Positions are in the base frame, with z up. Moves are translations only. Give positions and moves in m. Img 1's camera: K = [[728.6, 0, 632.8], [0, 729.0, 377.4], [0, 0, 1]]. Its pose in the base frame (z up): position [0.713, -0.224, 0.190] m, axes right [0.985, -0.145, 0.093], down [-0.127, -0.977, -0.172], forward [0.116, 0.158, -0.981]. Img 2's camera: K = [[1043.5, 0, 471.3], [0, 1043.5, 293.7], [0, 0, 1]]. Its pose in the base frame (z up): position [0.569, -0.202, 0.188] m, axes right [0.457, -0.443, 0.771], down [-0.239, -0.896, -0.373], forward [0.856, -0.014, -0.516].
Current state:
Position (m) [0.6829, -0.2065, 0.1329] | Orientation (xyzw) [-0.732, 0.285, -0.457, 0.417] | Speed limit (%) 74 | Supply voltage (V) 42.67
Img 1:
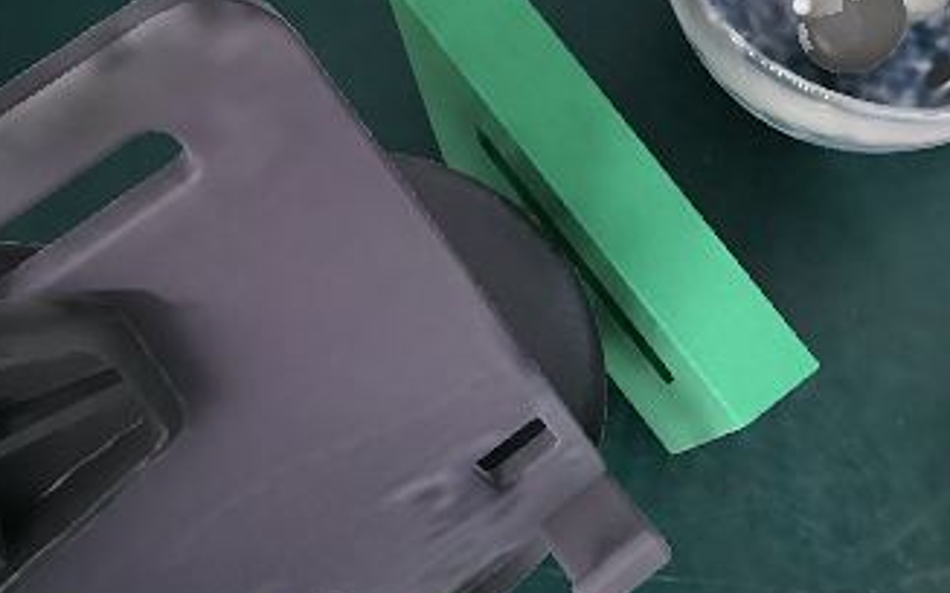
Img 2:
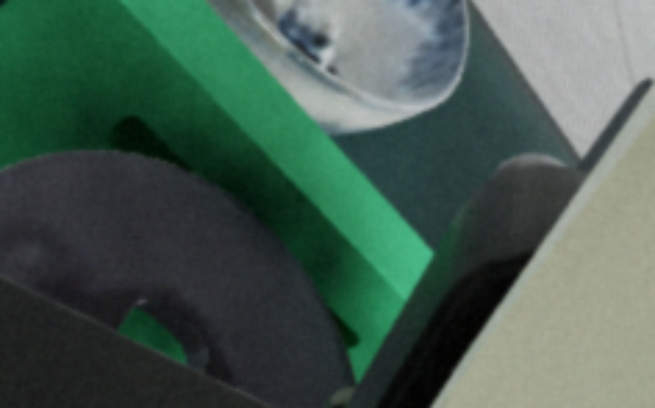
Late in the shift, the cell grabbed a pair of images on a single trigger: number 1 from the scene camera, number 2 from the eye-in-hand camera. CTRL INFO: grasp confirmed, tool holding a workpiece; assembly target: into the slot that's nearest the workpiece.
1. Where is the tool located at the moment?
[0.6829, -0.2065, 0.1329]
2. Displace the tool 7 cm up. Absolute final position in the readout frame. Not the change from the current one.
[0.6829, -0.2065, 0.2029]
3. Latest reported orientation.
[-0.732, 0.285, -0.457, 0.417]
